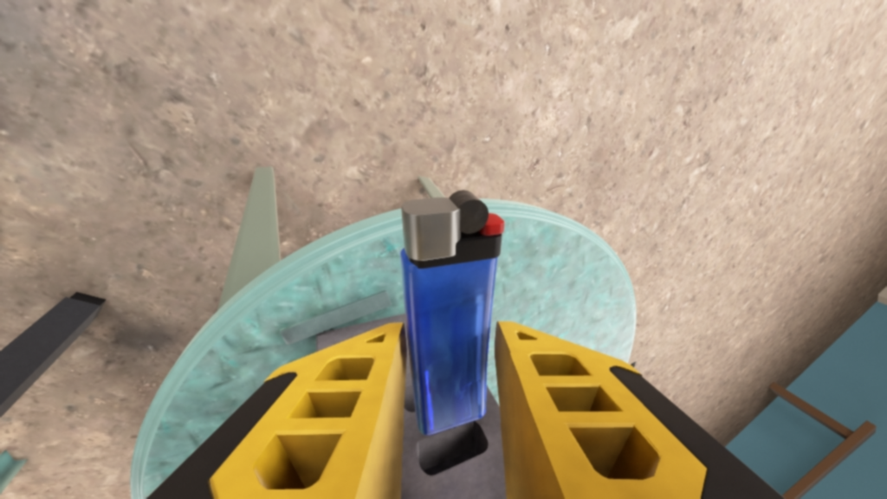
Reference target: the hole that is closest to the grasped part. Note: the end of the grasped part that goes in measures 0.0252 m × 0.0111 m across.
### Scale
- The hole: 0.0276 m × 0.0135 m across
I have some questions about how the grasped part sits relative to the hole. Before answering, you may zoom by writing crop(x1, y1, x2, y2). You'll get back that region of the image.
crop(260, 139, 620, 499)
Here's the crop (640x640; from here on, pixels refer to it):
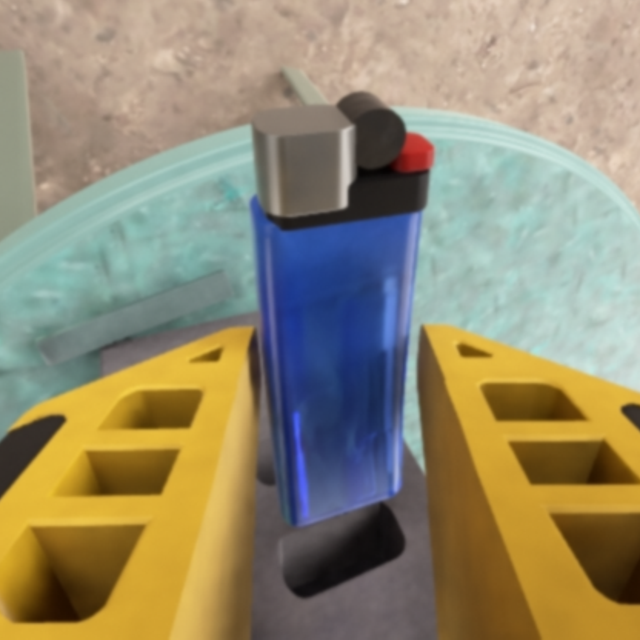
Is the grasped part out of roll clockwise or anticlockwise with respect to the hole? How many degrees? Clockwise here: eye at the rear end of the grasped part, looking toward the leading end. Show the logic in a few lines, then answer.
Across its leading end, its midline runs from (278, 504) to (396, 473)
Matched to the hole, that would run from (280, 510) to (394, 469)
So it's rolled about 5° clockwise
Answer: Clockwise, 5°
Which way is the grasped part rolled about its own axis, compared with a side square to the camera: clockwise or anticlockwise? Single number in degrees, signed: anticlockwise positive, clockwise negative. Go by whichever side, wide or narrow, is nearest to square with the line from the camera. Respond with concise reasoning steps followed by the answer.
Across its leading end, its midline runs from (278, 504) to (396, 473)
Square to the camera, that would run from (278, 487) to (400, 490)
So it's rolled about 17° anticlockwise
Answer: 17
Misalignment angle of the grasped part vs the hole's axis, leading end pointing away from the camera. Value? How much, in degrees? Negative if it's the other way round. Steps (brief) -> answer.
If it were straight, the grasped part would be seen about 35° from end-on
It's seen about 33° from end-on
Its rear end leans 35 - 33 = 2° nearer to the camera, so its leading end points further from the camera
Answer: 2
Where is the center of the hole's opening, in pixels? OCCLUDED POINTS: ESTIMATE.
(342, 547)
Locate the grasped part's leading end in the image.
(339, 488)
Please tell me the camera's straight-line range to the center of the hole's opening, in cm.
14.0 cm
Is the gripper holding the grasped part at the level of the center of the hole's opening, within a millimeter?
No
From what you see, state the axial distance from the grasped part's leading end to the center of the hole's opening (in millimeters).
18.8 mm
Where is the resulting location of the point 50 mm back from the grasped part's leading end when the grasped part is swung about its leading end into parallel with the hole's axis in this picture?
(344, 286)
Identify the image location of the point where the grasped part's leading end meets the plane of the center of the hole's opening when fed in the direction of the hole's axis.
(337, 545)
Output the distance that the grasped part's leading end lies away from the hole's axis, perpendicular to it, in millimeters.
1.2 mm
